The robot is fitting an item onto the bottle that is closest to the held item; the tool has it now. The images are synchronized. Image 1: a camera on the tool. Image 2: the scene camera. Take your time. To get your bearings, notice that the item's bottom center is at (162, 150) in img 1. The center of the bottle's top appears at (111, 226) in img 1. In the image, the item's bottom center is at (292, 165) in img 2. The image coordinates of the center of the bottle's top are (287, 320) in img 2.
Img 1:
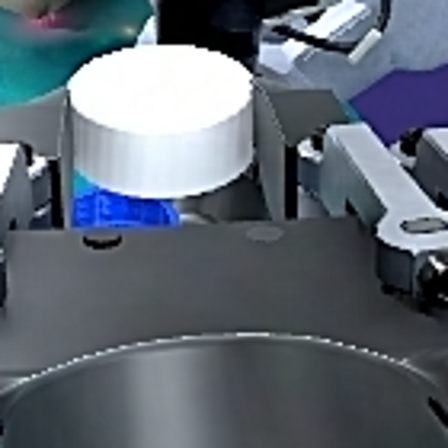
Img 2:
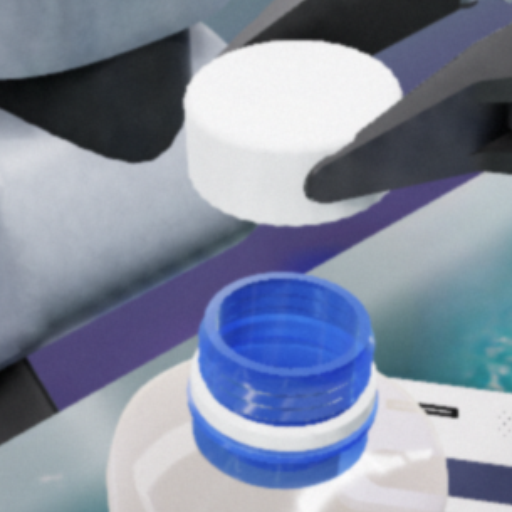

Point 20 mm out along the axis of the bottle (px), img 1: (106, 151)
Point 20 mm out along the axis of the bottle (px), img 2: (295, 228)
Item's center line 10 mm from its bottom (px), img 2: (292, 115)
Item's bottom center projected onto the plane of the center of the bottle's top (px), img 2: (284, 276)
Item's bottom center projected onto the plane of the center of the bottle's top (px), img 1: (165, 243)
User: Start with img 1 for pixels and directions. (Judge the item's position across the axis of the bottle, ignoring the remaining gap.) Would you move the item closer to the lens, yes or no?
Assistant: No
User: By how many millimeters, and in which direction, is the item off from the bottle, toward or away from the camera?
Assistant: 6.9 mm toward the camera
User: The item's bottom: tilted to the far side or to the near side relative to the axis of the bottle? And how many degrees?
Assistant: 5° to the near side
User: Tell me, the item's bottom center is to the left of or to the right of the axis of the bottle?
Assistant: Right
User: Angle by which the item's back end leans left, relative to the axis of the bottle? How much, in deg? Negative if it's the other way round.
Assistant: 0
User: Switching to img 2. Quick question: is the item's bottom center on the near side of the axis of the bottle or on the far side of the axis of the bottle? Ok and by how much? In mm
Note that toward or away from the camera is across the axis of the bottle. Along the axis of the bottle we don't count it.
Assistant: 13.3 mm to the far side
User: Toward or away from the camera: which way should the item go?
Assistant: Toward the camera
